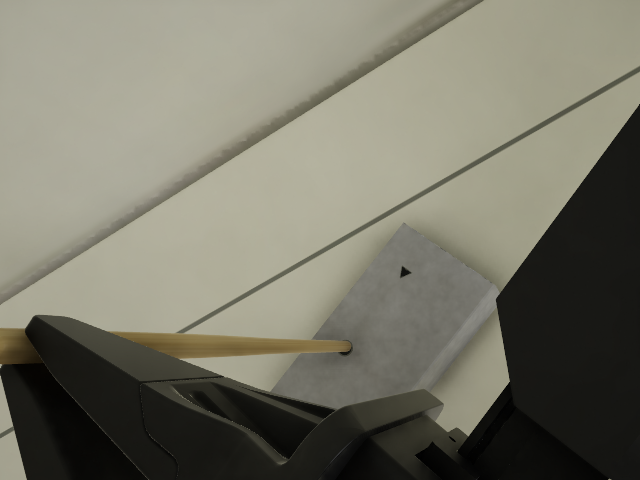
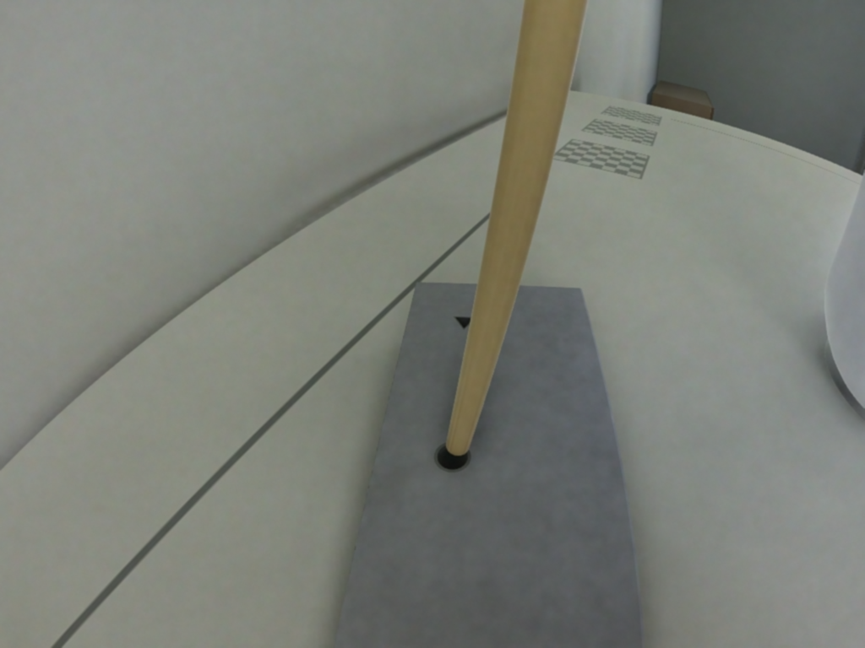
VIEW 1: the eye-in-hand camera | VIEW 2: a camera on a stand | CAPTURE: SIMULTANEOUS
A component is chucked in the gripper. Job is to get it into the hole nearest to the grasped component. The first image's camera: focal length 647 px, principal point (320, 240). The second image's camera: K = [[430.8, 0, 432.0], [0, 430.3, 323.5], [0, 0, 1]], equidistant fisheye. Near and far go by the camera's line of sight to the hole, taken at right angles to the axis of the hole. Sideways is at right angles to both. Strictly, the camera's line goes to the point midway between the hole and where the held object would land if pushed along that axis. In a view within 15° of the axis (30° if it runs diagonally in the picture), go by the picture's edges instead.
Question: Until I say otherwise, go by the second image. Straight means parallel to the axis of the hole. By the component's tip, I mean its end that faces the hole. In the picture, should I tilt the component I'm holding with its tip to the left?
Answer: No
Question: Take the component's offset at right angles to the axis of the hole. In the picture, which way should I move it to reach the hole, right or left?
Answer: left
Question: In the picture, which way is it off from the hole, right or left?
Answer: right
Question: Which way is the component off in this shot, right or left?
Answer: It's off to the right.
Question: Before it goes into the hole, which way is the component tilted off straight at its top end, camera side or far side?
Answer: Camera side
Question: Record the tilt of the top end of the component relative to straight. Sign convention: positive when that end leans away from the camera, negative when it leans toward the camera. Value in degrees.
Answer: -8.2°
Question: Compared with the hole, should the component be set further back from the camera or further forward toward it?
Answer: Further forward
